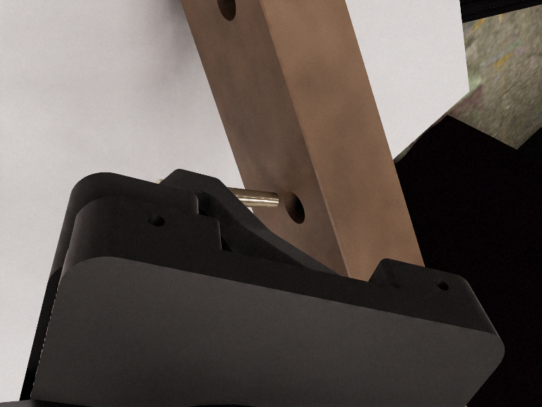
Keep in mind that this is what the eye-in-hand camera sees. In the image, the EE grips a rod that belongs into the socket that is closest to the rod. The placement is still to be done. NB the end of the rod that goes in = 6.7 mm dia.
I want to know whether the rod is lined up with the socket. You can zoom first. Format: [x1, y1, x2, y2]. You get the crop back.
[210, 140, 310, 240]
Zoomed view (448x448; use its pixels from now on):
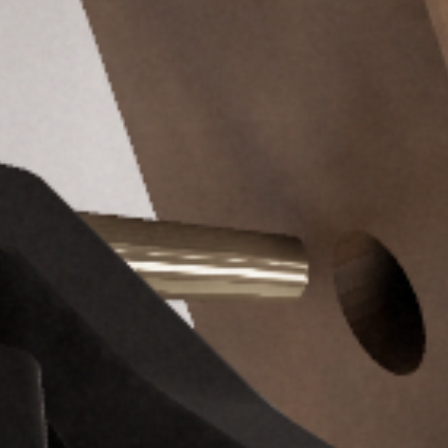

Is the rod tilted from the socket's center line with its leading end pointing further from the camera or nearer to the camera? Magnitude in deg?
further, 6 deg

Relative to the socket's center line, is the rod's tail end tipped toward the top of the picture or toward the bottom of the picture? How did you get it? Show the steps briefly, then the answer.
Leading end at x=293, y=270
10 mm back along its center line: x=171, y=261
If it were straight, that would be at x=178, y=319
The difference has a component of 56.0 px toward the top of the picture
At about 13.97 px/mm, that's 56.0 / 13.97 = 4.0 mm
Its tail end leans asin(4.0 / 10) = 24° that way, so its leading end points toward the bottom of the picture
So: up

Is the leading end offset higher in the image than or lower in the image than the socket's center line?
higher

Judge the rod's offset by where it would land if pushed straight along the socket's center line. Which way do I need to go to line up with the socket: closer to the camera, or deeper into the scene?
Closer to the camera.

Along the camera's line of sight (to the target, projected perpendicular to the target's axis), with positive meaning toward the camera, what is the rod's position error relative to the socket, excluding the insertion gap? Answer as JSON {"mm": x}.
{"mm": -6.3}
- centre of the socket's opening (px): x=378, y=302
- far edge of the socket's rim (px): x=344, y=316
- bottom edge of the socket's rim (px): x=409, y=375
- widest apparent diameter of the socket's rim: 156 px
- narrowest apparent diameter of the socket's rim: 74 px
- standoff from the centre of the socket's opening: 2.0 mm
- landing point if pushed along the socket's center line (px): x=315, y=260
